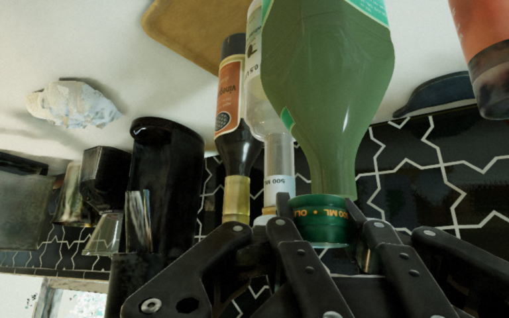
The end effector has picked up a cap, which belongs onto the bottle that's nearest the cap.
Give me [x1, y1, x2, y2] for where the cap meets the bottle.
[270, 120, 440, 290]
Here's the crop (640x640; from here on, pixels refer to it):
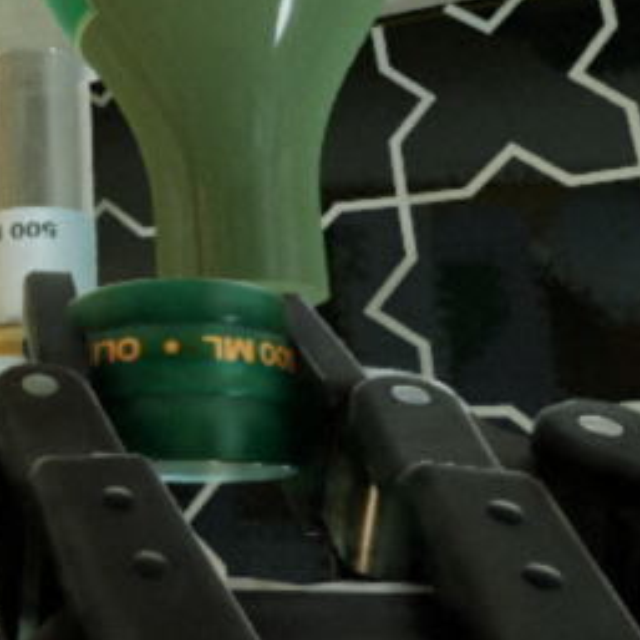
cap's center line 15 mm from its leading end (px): (180, 410)
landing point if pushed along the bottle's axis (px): (173, 282)
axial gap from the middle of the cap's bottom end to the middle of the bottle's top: 0.0031 m
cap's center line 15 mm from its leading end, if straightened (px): (181, 411)
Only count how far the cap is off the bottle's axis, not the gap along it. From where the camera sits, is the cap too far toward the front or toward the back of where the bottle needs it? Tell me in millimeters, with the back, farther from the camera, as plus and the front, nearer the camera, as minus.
-13.2 mm
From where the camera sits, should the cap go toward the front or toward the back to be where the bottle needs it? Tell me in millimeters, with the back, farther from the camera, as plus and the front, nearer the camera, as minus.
+13.2 mm
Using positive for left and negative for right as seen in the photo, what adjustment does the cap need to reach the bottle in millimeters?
-9.7 mm
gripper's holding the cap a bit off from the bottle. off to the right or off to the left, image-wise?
to the left
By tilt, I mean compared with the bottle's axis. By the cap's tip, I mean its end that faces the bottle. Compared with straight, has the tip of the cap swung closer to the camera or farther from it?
farther
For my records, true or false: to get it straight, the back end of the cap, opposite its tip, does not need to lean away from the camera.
False
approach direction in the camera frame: [0.02, -0.94, 0.35]
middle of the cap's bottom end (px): (175, 303)
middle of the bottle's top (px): (242, 299)
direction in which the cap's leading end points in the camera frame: [0.03, -0.93, 0.37]
